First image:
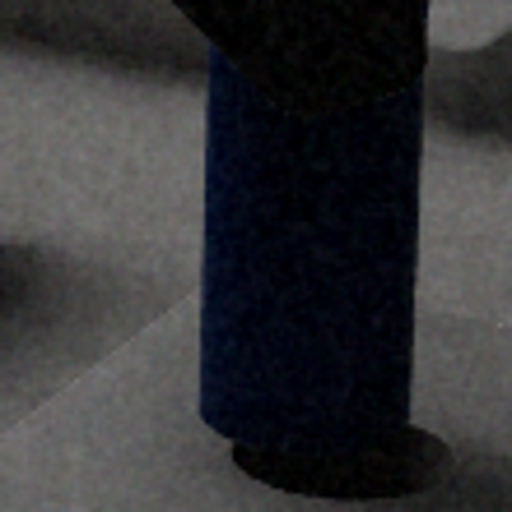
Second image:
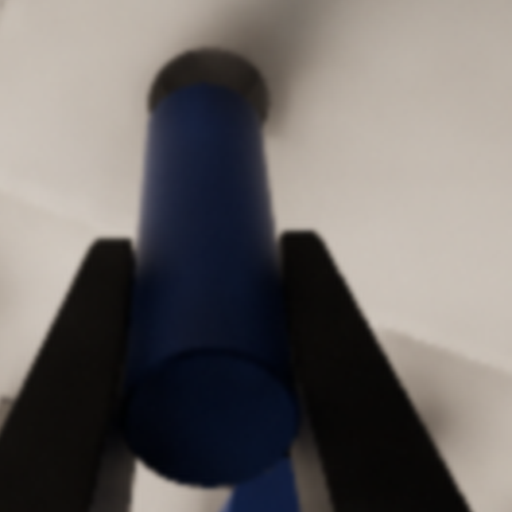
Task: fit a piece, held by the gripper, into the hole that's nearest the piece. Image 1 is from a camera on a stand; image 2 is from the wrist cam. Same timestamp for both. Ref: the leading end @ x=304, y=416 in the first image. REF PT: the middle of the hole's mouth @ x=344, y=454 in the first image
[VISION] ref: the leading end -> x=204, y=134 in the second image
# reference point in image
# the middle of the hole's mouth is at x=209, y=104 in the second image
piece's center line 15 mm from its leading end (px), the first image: x=310, y=233
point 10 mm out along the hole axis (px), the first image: x=350, y=333
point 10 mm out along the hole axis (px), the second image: x=209, y=141
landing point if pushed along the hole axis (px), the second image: x=204, y=124
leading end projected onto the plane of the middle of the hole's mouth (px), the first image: x=302, y=449

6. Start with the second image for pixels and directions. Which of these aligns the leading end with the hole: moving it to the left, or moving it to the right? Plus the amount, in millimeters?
right, 0.7 mm

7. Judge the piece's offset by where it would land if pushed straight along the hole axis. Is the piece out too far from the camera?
Yes

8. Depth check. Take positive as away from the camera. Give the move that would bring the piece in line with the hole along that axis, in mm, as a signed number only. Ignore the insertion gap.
-3.2

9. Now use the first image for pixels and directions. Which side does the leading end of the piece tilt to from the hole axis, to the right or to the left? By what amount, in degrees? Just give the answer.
right, 1°
